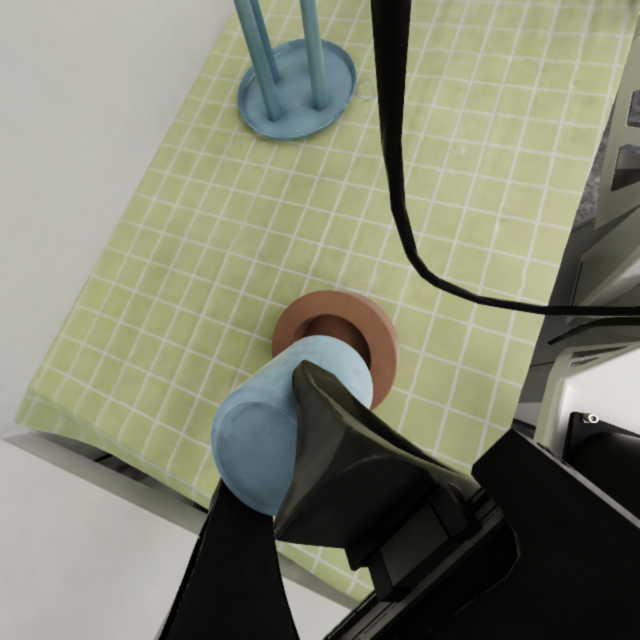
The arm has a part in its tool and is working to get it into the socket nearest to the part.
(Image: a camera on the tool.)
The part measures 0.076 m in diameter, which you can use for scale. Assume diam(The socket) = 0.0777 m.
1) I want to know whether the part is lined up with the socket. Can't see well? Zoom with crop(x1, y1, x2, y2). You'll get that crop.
crop(160, 260, 420, 520)
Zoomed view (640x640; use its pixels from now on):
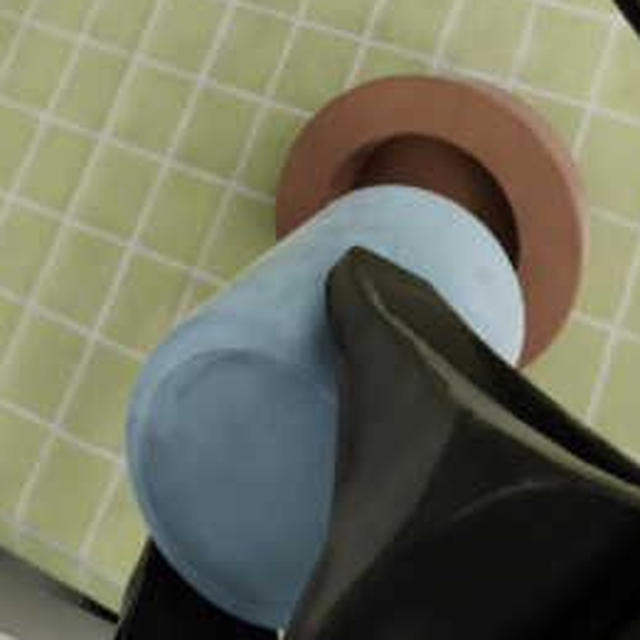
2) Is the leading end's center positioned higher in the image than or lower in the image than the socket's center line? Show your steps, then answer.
Leading end at (397, 308), socket at (412, 238)
Gap along the axis ≈ 35.7 mm
Pushed straight in, it lands at (434, 270)
Its miss has a component of 28.9 px down in the image
Scale that way ≈ 2.65 px/mm
Offset = 28.9 / 2.65 = 10.9 mm
Answer: lower
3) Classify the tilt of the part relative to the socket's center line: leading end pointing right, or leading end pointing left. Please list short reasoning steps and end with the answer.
Leading end at (397, 308)
50 mm back along its center line: (329, 387)
If it were straight, that would be at (314, 395)
The difference has a component of 15.5 px right
At about 4.06 px/mm, that's 15.5 / 4.06 = 3.8 mm
Its tail end leans asin(3.8 / 50) = 4° that way, so its leading end points left
Answer: left
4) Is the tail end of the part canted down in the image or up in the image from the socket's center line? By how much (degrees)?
3° up
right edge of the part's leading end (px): (524, 326)
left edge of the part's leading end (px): (285, 293)
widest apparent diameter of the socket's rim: 214 px
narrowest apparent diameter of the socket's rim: 191 px
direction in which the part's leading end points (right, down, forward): [0.31, -0.08, 0.95]
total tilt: 5°
